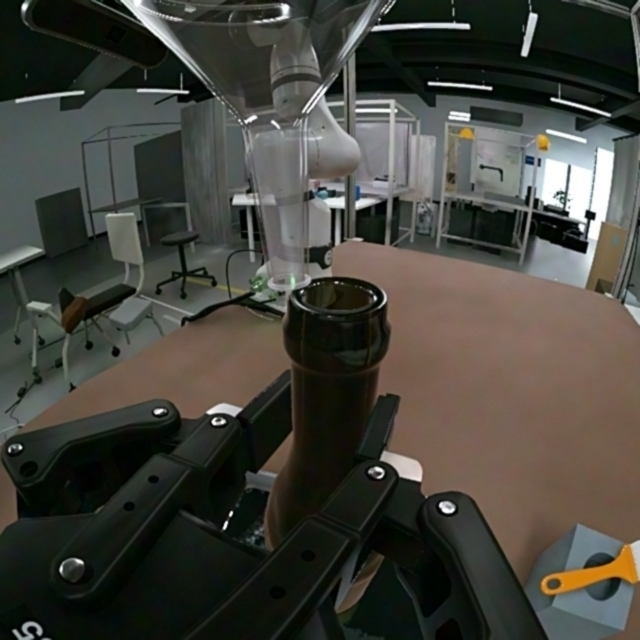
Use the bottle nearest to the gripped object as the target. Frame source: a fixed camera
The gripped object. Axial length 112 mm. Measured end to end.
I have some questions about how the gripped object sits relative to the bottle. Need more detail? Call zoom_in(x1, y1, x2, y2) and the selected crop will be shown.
zoom_in(170, 90, 450, 370)
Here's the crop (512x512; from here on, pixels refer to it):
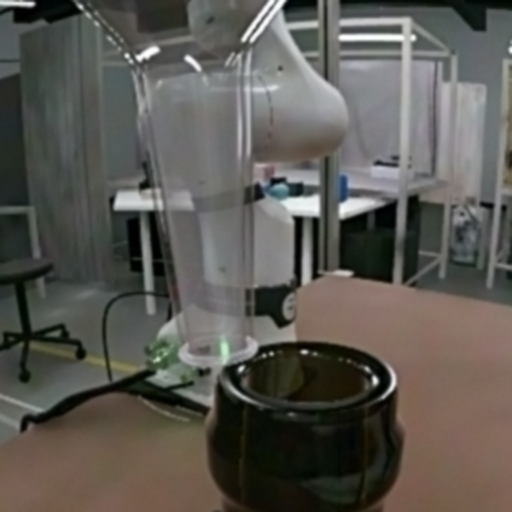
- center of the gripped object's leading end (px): [218, 354]
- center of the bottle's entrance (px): [307, 373]
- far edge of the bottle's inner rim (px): [302, 349]
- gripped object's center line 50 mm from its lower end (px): [188, 22]
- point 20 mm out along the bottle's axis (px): [309, 247]
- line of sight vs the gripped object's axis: 71°
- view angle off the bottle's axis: 66°
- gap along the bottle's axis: 4 mm
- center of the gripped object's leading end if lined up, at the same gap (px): [307, 352]
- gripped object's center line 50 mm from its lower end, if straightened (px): [208, 16]
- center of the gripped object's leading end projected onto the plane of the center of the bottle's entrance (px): [219, 376]

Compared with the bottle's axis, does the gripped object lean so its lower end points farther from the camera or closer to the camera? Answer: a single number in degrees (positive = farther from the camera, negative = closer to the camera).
-3

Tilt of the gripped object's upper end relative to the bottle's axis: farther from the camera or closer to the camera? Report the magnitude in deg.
farther, 3°

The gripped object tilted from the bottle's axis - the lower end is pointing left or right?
right

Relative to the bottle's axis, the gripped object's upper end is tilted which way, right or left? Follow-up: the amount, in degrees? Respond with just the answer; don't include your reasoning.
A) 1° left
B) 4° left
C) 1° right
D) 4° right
B

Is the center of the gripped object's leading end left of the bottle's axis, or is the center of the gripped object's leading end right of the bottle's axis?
left

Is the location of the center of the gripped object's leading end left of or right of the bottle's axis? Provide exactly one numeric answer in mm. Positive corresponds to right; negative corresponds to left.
-14

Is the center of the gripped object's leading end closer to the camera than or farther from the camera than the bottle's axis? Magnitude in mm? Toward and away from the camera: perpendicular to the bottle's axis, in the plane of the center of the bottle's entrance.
closer, 1 mm
